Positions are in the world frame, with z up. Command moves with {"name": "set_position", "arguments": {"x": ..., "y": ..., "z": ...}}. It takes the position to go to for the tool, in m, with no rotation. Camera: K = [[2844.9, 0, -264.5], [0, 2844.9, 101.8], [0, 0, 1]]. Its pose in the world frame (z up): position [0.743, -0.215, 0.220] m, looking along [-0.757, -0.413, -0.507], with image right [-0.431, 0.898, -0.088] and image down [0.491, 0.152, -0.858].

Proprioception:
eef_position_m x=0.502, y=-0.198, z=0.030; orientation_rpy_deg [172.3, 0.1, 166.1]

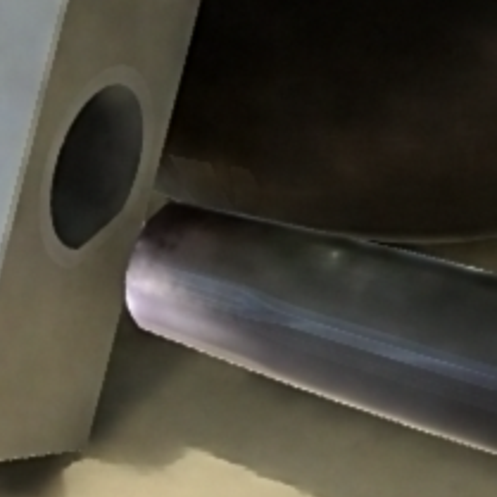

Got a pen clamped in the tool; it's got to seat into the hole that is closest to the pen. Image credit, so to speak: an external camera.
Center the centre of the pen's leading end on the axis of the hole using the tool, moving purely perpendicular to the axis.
{"name": "set_position", "arguments": {"x": 0.500, "y": -0.198, "z": 0.039}}
